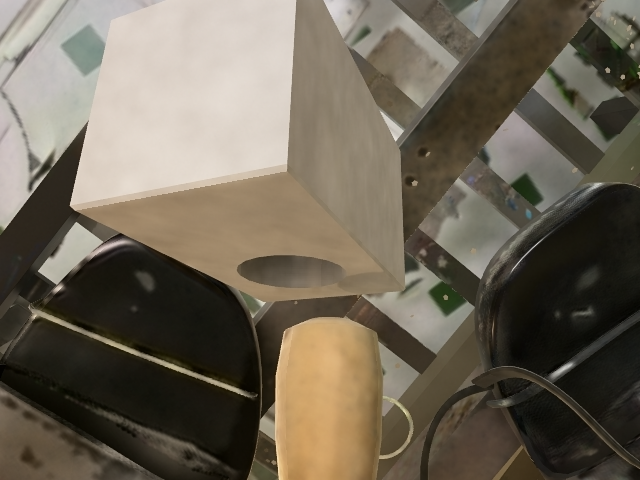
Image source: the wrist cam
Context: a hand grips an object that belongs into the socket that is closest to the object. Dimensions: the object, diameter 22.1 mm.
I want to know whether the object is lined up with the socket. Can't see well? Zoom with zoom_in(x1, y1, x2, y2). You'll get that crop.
zoom_in(120, 120, 480, 480)
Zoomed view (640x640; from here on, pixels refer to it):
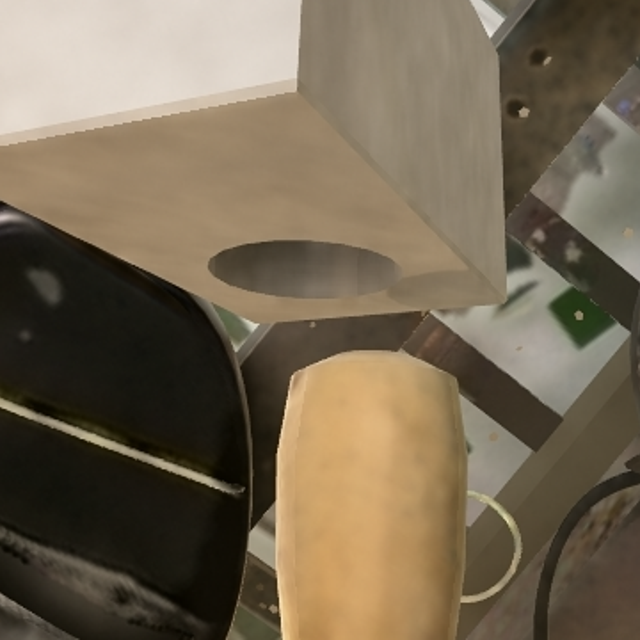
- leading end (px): [374, 359]
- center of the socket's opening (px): [305, 272]
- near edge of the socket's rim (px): [302, 240]
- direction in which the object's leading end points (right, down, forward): [0.03, -0.93, 0.36]
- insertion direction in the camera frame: [0.03, -0.93, 0.36]
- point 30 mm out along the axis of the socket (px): [293, 530]
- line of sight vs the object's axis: 78°
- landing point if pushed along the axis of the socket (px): [376, 280]
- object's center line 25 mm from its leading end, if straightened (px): [370, 580]
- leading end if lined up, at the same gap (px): [301, 352]
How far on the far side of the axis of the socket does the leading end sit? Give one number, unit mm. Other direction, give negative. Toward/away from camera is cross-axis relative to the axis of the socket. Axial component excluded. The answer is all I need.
+2
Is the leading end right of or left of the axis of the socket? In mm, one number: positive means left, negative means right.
-9
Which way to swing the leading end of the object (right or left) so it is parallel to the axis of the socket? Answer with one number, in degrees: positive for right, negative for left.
0
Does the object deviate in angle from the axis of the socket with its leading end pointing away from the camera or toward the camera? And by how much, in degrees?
0°
